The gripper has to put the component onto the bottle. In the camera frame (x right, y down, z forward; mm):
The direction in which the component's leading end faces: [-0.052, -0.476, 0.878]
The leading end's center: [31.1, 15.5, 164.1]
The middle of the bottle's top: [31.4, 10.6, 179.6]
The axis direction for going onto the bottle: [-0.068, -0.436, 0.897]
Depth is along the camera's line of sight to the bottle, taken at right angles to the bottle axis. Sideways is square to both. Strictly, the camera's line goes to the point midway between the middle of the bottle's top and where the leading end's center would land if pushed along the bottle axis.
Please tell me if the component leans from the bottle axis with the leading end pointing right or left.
right

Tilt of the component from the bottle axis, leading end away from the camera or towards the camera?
towards

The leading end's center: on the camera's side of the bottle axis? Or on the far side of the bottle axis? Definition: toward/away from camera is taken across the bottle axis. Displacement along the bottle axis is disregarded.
camera's side
